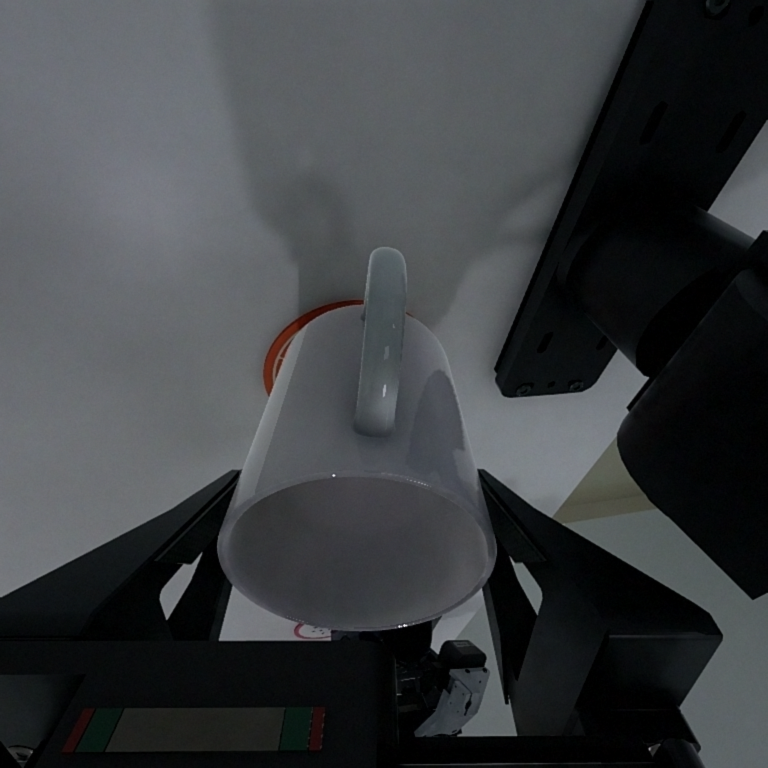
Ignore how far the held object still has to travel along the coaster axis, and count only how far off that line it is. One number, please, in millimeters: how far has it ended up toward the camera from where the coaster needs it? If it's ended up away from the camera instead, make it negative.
+29 mm

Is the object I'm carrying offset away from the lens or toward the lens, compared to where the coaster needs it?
It's offset toward the lens.

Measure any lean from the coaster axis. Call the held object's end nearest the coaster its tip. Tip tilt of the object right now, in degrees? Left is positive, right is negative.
-11°

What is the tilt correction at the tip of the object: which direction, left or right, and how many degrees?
Left, 11°

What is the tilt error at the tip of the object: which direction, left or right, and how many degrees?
Right, 11°

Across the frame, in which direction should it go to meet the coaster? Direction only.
left

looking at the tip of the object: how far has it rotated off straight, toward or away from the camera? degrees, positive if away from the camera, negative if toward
+11°

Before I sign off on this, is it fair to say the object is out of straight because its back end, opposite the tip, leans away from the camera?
No

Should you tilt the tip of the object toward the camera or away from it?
toward
